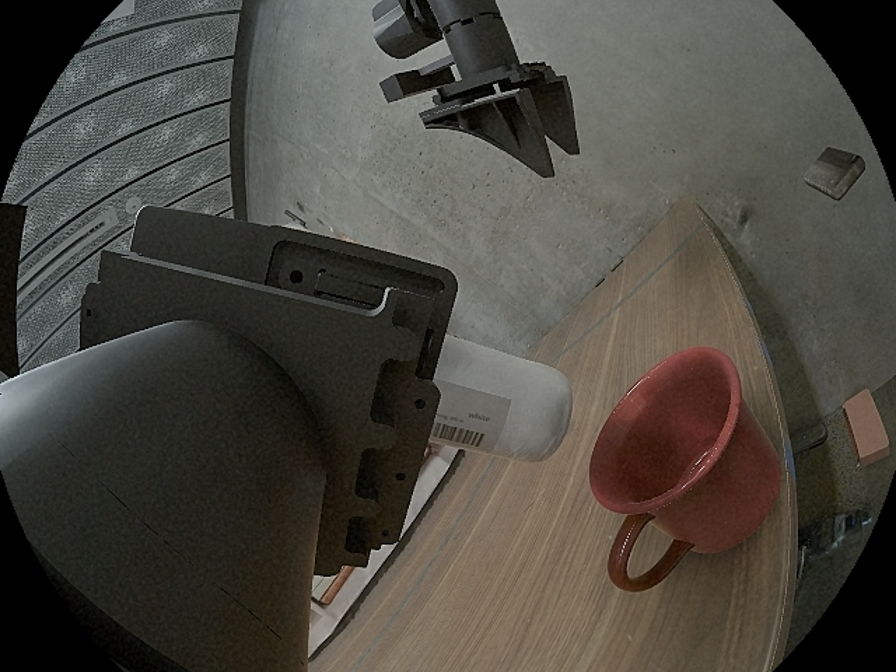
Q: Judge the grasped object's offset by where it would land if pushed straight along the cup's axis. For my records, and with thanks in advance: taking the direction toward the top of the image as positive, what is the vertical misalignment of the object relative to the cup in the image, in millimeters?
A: -31.0 mm
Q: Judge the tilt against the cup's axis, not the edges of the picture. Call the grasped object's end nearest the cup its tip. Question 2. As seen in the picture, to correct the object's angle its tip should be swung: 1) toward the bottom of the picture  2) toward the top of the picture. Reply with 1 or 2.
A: 1
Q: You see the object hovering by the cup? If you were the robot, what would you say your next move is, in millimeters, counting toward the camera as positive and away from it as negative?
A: +18.7 mm
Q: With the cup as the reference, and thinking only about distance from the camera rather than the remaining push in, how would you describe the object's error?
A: Further from the camera than the target
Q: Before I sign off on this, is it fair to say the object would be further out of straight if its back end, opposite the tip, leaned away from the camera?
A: No
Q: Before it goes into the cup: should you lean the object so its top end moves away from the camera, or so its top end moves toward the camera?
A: away
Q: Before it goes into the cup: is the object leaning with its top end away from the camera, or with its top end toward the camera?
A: toward
